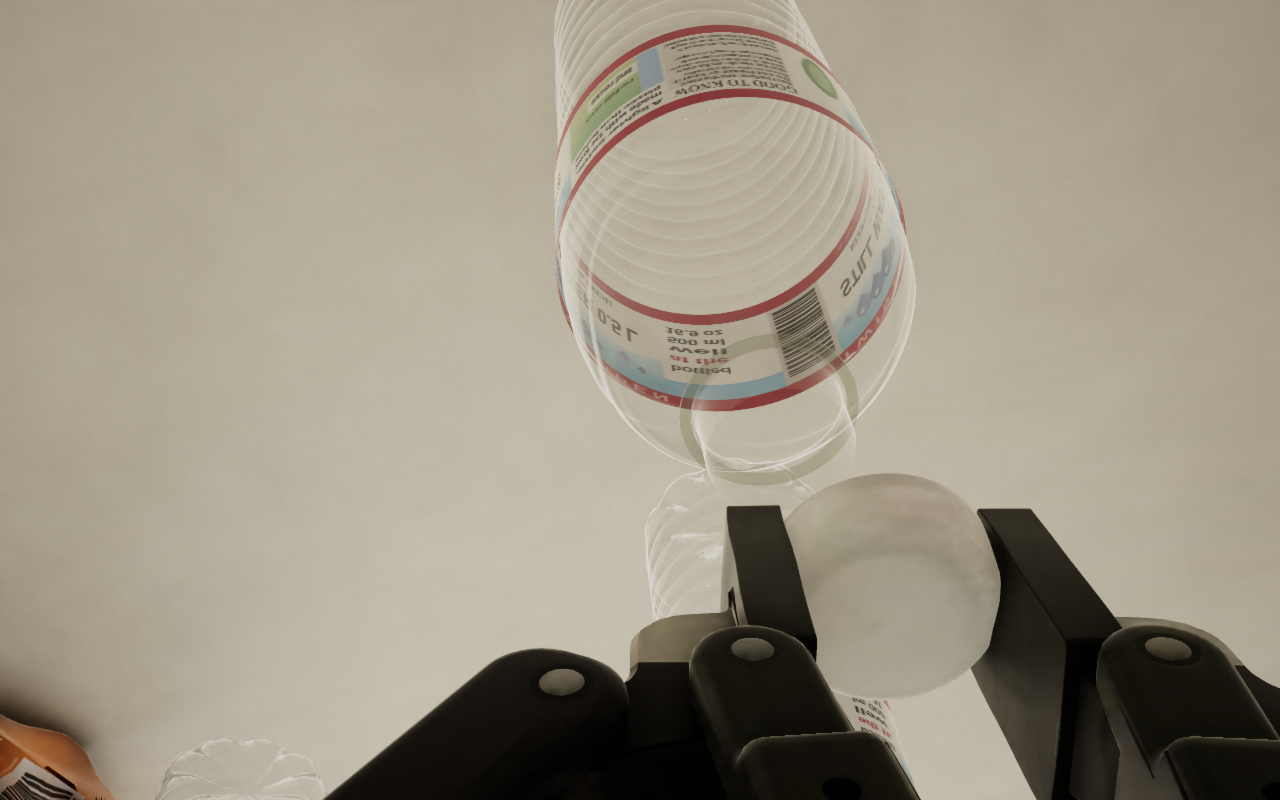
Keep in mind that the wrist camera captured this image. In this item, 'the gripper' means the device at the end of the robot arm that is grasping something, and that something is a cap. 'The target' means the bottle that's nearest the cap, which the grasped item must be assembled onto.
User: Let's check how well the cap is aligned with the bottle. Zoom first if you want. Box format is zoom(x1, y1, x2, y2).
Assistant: zoom(740, 340, 1140, 740)
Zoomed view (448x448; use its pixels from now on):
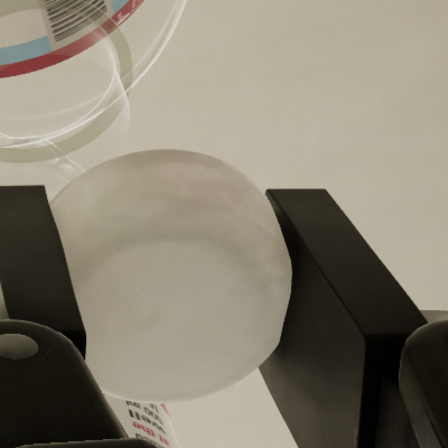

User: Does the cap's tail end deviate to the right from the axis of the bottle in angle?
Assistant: no

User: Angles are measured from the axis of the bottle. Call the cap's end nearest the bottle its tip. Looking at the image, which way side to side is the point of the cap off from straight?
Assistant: Right
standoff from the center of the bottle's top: 28.0 mm
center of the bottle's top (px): (45, 126)
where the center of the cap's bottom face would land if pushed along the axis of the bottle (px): (102, 108)
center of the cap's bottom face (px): (152, 249)

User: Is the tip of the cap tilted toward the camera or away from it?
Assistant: away

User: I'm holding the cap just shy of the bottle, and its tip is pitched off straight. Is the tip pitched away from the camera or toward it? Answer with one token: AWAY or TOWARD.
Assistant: AWAY

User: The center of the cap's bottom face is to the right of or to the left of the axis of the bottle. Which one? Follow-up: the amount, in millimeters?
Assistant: right, 7.7 mm

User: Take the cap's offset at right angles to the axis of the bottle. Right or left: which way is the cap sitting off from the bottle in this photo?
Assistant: right
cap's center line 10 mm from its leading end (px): (168, 306)
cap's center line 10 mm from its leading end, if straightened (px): (174, 310)
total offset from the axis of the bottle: 7.7 mm
